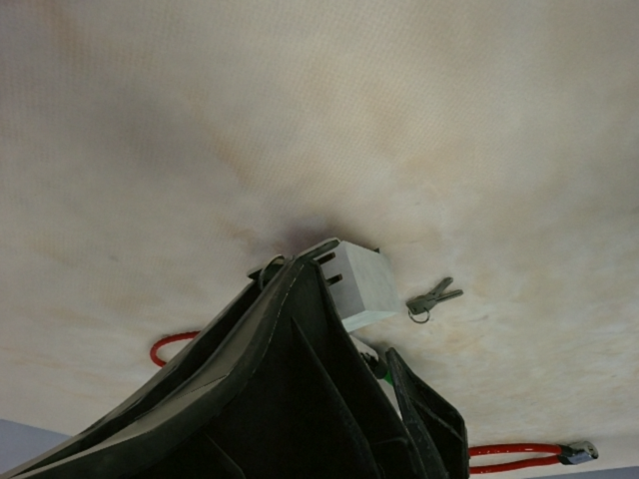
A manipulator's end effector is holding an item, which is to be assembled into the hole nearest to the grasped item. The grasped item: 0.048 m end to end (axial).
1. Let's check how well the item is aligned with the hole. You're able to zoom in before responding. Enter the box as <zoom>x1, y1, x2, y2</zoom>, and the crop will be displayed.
<zoom>240, 180, 390, 330</zoom>
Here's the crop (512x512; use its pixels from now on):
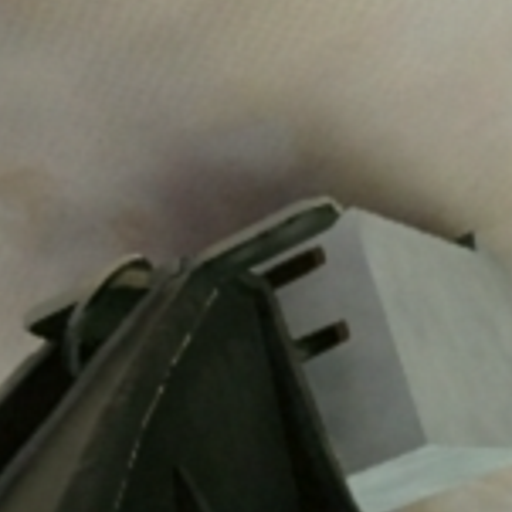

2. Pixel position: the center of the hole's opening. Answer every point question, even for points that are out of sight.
x=286, y=357

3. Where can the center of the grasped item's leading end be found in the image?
x=300, y=359

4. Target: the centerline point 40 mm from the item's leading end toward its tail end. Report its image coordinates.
x=106, y=295

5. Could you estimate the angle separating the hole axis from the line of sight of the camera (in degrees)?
33°

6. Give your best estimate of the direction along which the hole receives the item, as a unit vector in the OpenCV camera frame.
[0.55, 0.18, 0.81]

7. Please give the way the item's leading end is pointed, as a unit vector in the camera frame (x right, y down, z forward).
[0.58, 0.28, 0.77]

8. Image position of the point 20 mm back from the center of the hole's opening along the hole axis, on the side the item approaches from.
x=202, y=344

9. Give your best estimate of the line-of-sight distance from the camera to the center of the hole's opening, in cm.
17.0 cm

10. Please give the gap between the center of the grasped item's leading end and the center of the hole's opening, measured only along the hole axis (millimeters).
1.0 mm

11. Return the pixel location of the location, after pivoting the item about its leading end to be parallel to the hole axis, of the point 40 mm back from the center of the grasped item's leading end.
x=111, y=332

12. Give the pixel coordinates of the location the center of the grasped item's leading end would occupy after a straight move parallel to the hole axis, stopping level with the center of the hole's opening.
x=304, y=360

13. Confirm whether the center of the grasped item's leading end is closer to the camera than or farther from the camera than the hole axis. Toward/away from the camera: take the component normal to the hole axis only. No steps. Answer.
Closer

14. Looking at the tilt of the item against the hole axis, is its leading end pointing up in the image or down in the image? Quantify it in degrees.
Down, 6°

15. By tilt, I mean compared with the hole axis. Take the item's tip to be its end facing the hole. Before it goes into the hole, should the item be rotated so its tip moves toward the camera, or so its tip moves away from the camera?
It should be rotated so its tip moves away from the camera.

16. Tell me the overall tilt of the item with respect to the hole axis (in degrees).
6°
